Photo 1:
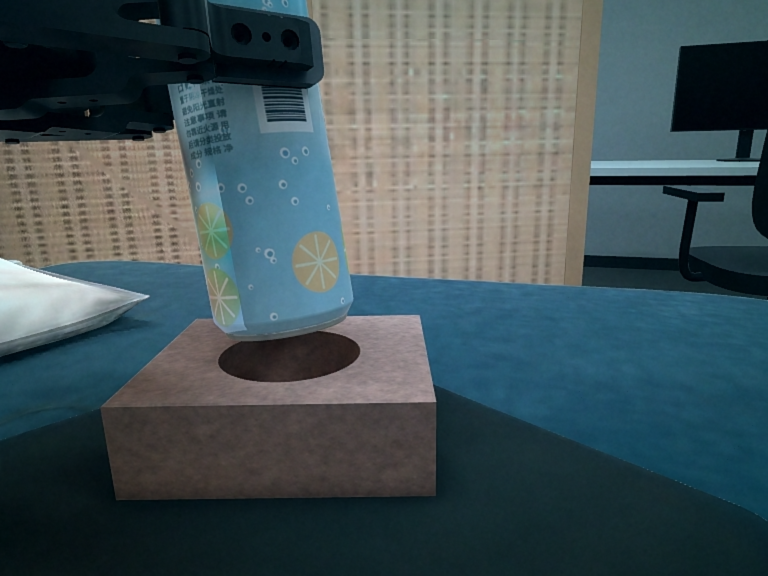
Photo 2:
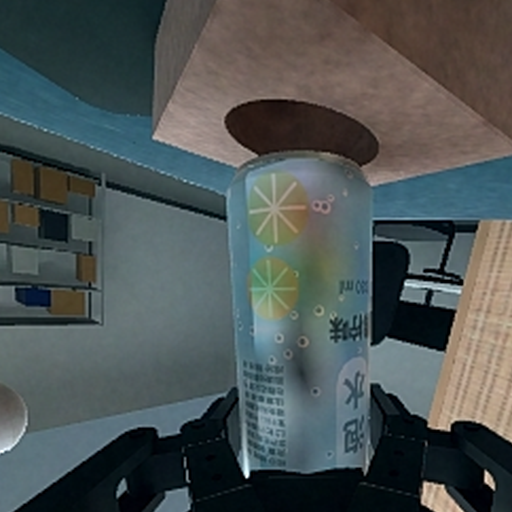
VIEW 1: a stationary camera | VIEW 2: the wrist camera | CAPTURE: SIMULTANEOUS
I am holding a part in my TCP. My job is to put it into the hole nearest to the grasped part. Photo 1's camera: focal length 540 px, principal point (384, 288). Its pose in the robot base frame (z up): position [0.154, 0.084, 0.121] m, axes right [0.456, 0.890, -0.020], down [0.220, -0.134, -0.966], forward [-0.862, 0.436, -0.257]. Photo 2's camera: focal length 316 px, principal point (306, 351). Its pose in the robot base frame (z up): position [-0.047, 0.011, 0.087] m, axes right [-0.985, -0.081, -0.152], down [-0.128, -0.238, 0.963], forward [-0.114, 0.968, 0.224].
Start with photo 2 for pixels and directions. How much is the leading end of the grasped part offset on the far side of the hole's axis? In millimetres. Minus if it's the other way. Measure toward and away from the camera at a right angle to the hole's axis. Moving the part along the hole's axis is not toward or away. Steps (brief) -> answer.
Photo 2: leading end at (299, 177), hole at (302, 142)
Photo 1: leading end at (288, 326), hole at (290, 353)
Let g be the gap along the axis, d the offset away from photo 2's camera, and s the offset to the right in photo 2
s ≈ 0.4 mm
In photo 2 it looks 10.9 mm out along the axis: 0.94 g + 0.34 d = 10.9
In photo 1 it looks -0.3 mm across the axis (right is positive): 0.96 d - 0.29 s = -0.3
Solving: g = 11.7 mm, d = -0.2 mm
Answer: -0.2

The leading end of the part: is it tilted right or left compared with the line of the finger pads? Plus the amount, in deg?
0 degrees

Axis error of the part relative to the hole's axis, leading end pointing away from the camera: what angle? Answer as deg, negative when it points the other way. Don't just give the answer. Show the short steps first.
If it were straight, the part would be seen about 75° from end-on
It's seen about 72° from end-on
Its back end leans 75 - 72 = 3° towards the camera, so its leading end points away from the camera
Answer: 3
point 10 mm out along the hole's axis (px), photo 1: (289, 330)
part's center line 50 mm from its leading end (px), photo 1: (267, 202)
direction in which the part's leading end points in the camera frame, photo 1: [0.14, 0.98, 0.14]
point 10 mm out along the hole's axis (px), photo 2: (298, 172)
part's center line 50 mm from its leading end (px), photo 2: (301, 308)
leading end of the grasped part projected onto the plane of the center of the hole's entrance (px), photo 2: (303, 142)
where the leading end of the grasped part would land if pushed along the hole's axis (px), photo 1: (289, 352)
